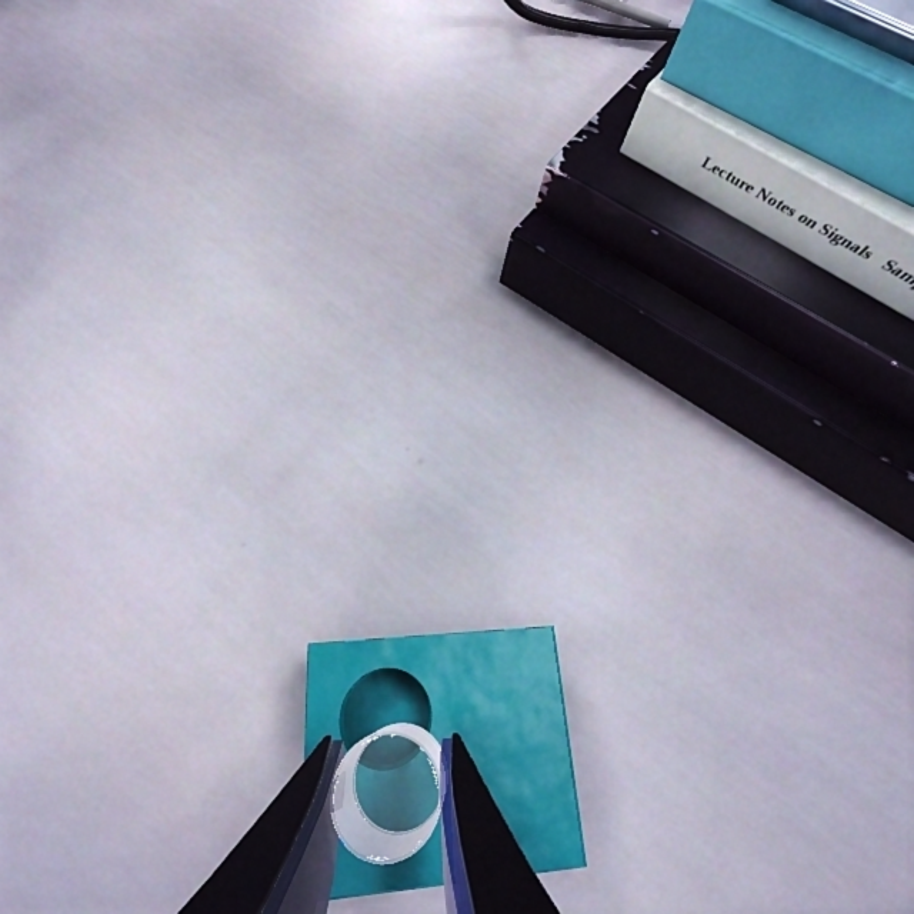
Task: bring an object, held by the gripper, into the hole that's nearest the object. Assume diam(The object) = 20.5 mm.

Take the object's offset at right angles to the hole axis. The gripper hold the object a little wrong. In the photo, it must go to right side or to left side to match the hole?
Left side
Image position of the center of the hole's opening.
(386, 717)
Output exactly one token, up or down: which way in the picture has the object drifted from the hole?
down
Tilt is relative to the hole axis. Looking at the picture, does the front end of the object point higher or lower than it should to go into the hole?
lower
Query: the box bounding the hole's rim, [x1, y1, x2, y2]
[339, 667, 432, 770]
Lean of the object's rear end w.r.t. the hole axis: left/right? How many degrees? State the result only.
5.4° left
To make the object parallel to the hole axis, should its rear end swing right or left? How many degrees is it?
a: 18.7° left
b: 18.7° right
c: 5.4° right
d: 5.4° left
c
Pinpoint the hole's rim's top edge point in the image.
(388, 667)
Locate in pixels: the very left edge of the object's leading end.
(352, 777)
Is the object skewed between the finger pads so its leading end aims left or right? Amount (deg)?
0.5° right
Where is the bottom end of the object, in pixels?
(400, 777)
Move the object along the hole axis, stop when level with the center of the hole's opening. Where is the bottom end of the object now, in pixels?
(400, 770)
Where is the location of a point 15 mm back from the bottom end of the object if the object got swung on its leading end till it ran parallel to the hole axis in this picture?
(399, 792)
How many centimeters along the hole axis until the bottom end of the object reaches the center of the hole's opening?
Can't tell exactly from nearly end-on: roughly 0 to 1.2 cm. A side view would settle it.
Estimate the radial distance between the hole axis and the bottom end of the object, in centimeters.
1.1
